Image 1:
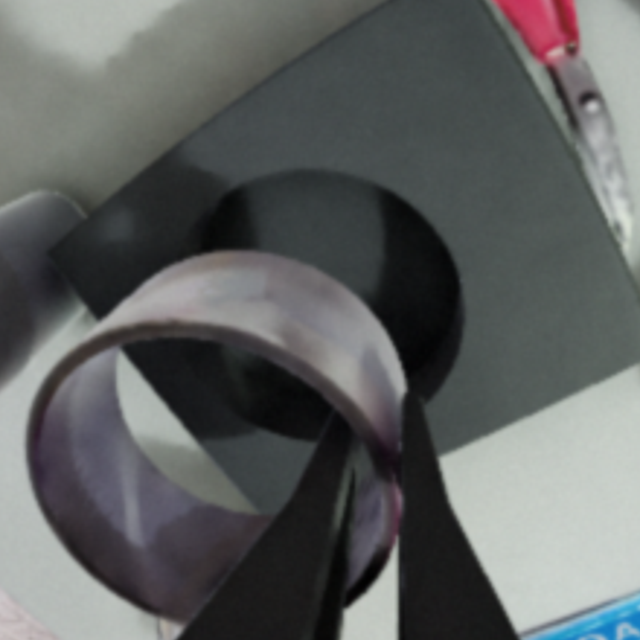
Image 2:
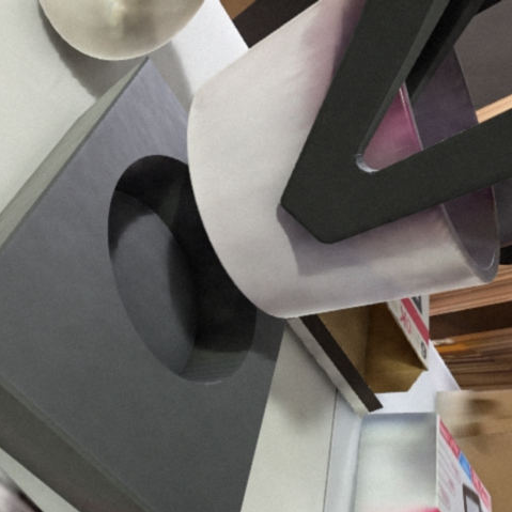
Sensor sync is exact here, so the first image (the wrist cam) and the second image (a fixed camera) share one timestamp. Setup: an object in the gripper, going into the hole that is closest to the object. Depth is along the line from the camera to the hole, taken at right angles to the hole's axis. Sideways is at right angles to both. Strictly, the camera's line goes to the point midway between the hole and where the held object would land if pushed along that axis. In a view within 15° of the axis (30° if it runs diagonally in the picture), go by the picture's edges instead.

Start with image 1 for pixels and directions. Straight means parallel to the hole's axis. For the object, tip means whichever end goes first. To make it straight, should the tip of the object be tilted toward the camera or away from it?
The tip should be tilted 2° toward the camera.

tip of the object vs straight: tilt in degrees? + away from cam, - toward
+2°

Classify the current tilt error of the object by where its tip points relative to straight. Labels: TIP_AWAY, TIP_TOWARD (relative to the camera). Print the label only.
TIP_AWAY

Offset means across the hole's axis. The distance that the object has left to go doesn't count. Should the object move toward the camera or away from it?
toward

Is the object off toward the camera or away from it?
away

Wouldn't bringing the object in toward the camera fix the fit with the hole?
Yes

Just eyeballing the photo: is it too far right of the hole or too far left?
It's too far left.

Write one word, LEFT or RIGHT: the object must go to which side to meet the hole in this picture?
RIGHT

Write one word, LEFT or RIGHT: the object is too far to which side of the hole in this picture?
LEFT
